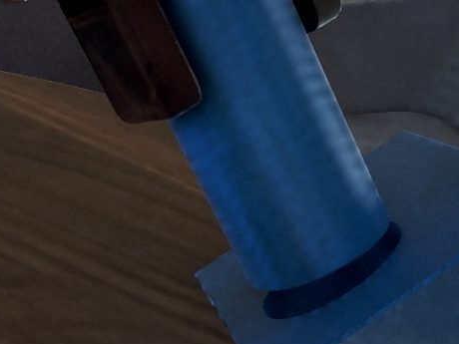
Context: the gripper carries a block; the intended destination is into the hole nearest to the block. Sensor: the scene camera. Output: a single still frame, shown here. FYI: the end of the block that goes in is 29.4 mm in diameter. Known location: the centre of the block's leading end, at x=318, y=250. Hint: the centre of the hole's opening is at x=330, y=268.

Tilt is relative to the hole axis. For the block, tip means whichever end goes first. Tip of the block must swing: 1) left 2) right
2
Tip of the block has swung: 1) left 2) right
1
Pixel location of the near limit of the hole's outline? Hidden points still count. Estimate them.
x=346, y=293
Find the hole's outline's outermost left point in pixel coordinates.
x=263, y=312
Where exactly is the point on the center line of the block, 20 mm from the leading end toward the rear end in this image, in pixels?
x=275, y=158
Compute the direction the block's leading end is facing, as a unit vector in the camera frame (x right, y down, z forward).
[0.44, 0.84, 0.31]
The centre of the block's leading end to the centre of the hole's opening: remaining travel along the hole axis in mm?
4.6 mm
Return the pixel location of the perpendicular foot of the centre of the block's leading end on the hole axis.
x=318, y=249
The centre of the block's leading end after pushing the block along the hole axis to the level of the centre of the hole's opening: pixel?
x=331, y=269
